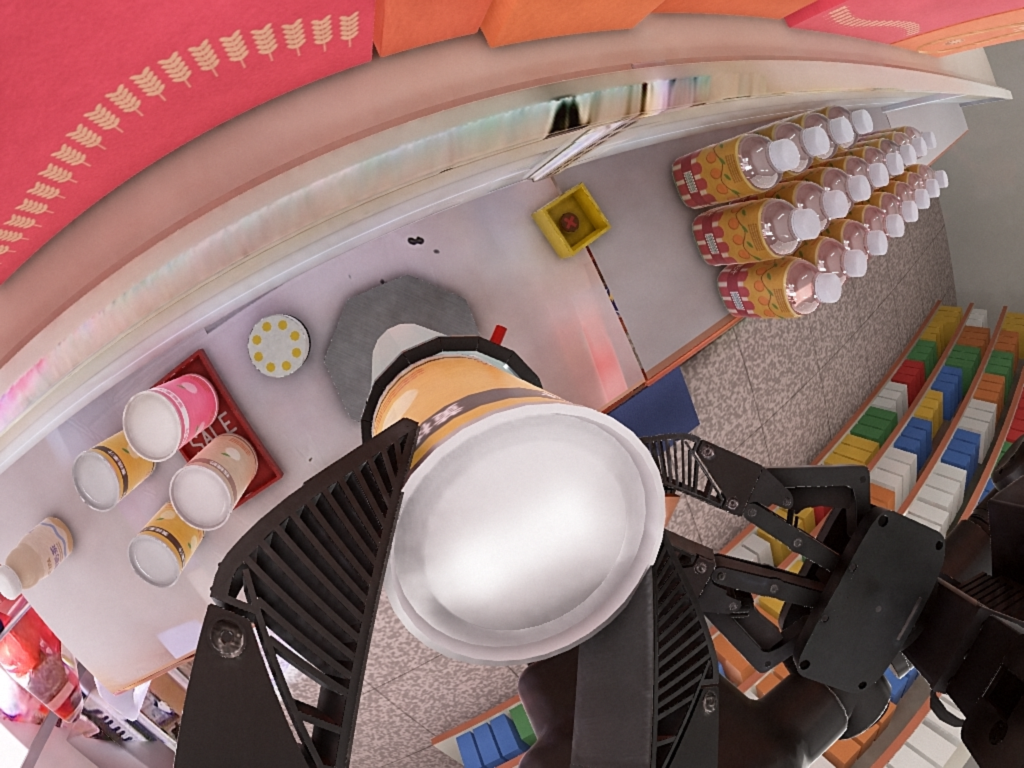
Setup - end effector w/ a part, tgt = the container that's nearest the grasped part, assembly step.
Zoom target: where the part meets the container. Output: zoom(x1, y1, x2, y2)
zoom(300, 240, 630, 570)
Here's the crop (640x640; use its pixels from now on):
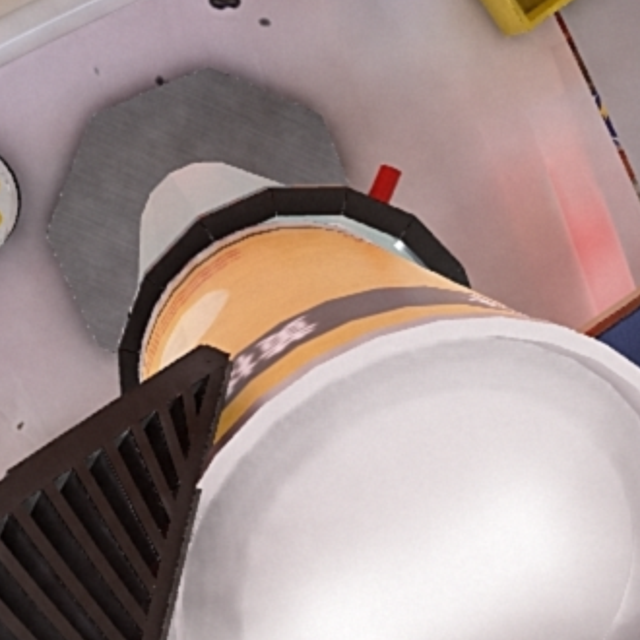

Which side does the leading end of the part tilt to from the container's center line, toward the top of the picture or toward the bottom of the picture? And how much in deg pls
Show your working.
Leading end at (292, 373)
50 mm back along its center line: (355, 463)
If it were straight, that would be at (351, 462)
The difference has a component of 0.9 px toward the bottom of the picture
At about 6.34 px/mm, that's 0.9 / 6.34 = 0.1 mm
Its back end leans asin(0.1 / 50) = 0° that way
Answer: 0 degrees

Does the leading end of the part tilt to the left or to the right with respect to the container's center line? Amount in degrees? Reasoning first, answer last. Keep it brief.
Leading end at (292, 373)
50 mm back along its center line: (355, 463)
If it were straight, that would be at (351, 462)
The difference has a component of 4.1 px to the right
At about 6.7 px/mm, that's 4.1 / 6.7 = 0.6 mm
Its back end leans asin(0.6 / 50) = 1° that way, so its leading end points to the left
Answer: 1 degree left

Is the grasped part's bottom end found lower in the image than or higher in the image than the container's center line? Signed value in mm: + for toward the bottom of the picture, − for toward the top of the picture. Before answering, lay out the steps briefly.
Leading end at (292, 373), container at (310, 376)
Gap along the axis ≈ 3.5 mm
Pushed straight in, it lands at (290, 368)
Its miss has a component of 9.6 px toward the top of the picture
Scale that way ≈ 4.73 px/mm
Offset = 9.6 / 4.73 = 2.0 mm
Answer: -2.0

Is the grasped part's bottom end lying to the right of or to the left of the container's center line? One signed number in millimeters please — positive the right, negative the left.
-4.3

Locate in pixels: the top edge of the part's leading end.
(289, 219)

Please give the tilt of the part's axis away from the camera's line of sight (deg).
19
